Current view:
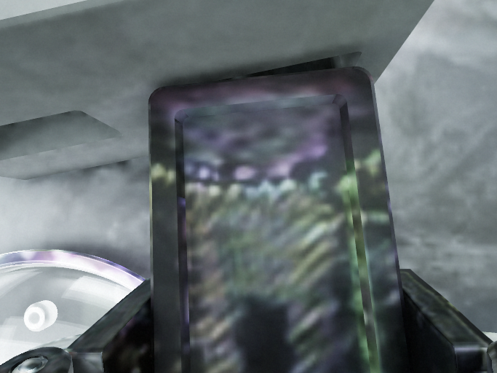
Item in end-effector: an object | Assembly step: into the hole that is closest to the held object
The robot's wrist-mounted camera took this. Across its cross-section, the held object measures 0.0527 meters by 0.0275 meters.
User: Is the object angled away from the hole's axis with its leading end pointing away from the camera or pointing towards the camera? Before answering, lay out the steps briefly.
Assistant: If it were straight, the object would be seen about 70° from end-on
It's seen about 68° from end-on
Its tail end leans 70 - 68 = 2° towards the camera, so its leading end points away from the camera
=> away
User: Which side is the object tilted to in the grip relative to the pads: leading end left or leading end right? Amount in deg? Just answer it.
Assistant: 1° left
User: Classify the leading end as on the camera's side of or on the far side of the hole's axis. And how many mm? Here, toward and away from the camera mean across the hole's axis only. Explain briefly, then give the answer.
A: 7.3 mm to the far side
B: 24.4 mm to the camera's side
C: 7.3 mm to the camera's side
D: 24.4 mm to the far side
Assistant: Leading end at (260,97), hole at (258,92)
Gap along the axis ≈ 4.0 mm
Pushed straight in, it lands at (257,83)
Its miss has a component of 9.5 px towards the camera
Scale that way ≈ 1.3 px/mm
Offset = 9.5 / 1.3 = 7.3 mm
=> C
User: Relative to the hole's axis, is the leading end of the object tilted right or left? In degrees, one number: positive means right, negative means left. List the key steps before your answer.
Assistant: Leading end at (260,97)
50 mm back along its center line: (274,290)
If it were straight, that would be at (296,286)
The difference has a component of 21.6 px left
At about 4.04 px/mm, that's 21.6 / 4.04 = 5.3 mm
Its tail end leans asin(5.3 / 50) = 6° that way, so its leading end points right
=> +6
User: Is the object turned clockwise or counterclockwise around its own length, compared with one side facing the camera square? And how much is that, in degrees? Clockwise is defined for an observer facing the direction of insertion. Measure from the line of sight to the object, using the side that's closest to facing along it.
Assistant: 2° counterclockwise
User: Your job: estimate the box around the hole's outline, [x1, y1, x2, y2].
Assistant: [151, 50, 362, 123]
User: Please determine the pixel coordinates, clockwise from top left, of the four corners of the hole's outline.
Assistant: (151,94), (362,50), (342,91), (182,123)
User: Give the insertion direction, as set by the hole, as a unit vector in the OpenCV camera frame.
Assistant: [-0.18, -0.97, 0.14]
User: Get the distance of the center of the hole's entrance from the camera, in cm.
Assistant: 10.5 cm
